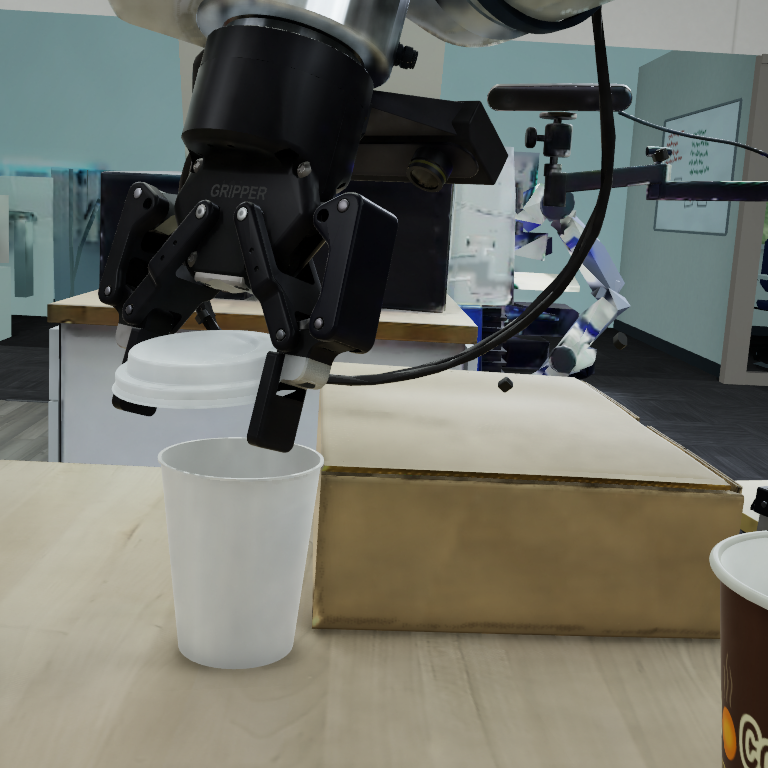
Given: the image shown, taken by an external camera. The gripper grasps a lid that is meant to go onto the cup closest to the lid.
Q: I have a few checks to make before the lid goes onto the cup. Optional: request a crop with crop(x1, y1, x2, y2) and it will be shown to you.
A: crop(0, 230, 390, 620)
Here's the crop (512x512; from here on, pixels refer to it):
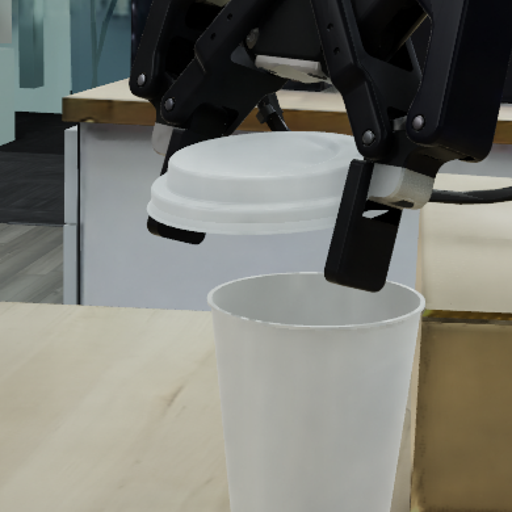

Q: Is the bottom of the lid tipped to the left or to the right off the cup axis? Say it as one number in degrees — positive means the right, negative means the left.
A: 5

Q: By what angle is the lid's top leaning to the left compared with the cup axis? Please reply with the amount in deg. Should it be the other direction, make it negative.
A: 5

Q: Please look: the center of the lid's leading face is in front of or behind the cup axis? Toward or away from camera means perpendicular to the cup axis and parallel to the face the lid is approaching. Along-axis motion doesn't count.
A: in front

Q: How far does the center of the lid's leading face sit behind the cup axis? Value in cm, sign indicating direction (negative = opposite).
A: -2.4

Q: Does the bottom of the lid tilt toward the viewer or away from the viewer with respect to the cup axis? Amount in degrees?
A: away, 5°

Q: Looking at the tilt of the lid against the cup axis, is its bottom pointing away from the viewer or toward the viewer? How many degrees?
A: away, 5°

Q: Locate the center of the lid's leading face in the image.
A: (277, 198)

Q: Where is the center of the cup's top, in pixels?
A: (317, 297)

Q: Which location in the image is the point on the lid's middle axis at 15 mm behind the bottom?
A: (274, 154)

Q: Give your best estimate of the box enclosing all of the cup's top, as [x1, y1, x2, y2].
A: [206, 272, 425, 326]

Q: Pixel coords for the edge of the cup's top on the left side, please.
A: (206, 295)

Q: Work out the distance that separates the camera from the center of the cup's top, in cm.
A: 46.5 cm

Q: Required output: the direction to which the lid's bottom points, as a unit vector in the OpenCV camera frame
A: [0.01, 0.96, 0.26]

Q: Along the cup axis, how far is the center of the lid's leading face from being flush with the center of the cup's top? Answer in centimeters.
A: 3.9 cm

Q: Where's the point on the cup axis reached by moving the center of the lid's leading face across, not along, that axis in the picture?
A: (320, 187)

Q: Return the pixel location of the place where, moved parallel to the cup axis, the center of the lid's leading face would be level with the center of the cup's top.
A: (274, 314)
